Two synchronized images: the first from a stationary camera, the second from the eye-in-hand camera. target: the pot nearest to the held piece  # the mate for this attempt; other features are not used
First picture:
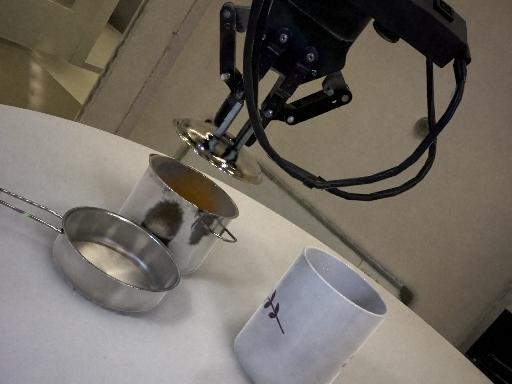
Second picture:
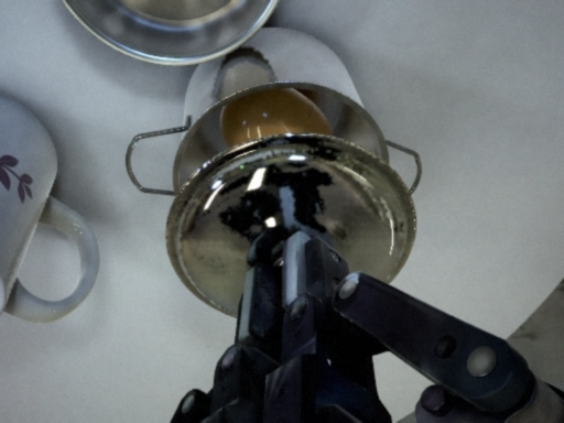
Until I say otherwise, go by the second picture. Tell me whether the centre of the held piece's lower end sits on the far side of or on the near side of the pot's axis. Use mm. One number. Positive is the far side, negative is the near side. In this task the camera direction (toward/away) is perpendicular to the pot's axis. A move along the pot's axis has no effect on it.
+0.2

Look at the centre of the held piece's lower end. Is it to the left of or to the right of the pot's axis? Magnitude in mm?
Left, 0.4 mm

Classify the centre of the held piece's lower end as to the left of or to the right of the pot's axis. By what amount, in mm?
Left, 0.4 mm

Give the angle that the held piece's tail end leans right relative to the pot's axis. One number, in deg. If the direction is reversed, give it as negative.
-2

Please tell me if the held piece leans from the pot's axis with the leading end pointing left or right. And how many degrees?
Right, 2°
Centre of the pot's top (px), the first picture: (195, 185)
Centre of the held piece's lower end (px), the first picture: (219, 151)
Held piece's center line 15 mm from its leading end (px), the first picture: (228, 137)
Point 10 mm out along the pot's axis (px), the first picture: (201, 177)
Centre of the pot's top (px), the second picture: (282, 182)
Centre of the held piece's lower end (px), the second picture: (292, 242)
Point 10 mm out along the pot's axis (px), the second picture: (285, 195)
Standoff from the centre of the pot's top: 39.0 mm
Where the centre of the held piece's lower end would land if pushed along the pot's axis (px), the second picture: (282, 182)
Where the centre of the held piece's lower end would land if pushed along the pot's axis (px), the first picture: (195, 186)
